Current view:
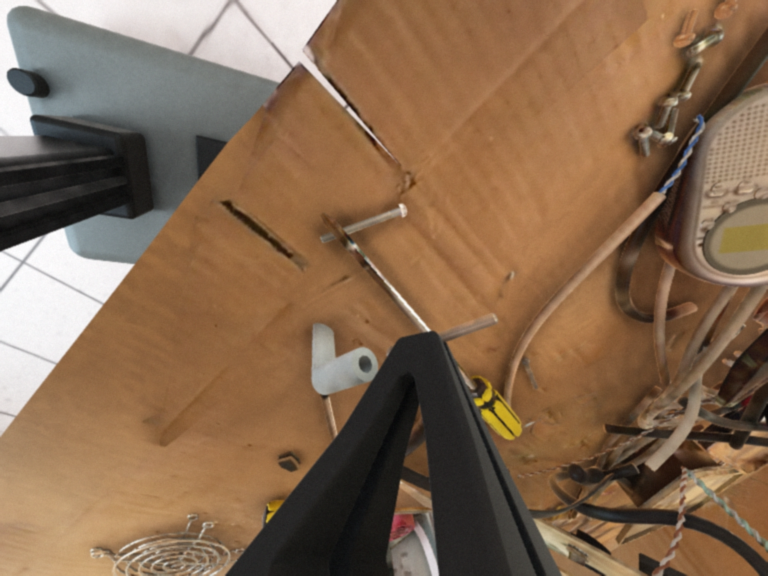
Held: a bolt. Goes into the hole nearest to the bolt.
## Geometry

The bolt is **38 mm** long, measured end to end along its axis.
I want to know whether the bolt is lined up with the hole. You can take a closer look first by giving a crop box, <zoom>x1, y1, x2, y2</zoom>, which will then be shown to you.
<zoom>340, 290, 480, 430</zoom>
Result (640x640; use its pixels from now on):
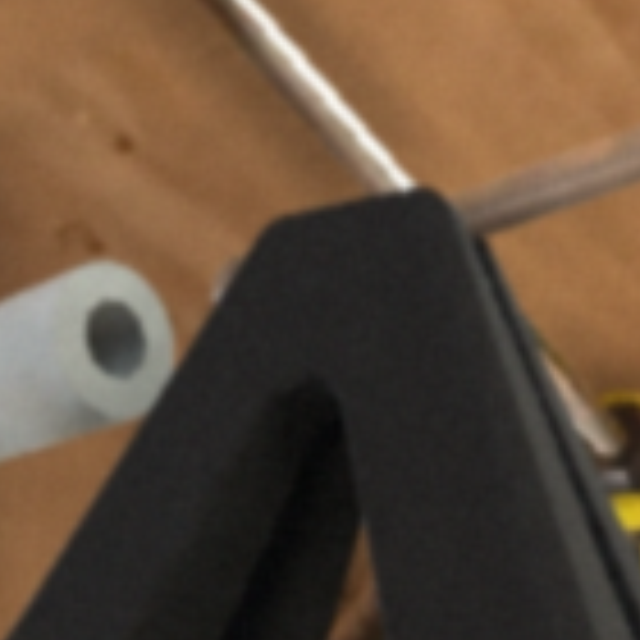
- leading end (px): (223, 303)
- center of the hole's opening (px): (116, 338)
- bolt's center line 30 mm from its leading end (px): (597, 165)
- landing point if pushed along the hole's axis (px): (117, 343)
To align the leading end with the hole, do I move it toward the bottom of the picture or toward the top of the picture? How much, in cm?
up, 0.04 cm
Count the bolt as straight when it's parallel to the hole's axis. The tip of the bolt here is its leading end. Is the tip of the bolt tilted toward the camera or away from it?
toward
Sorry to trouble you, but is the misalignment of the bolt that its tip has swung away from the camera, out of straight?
No
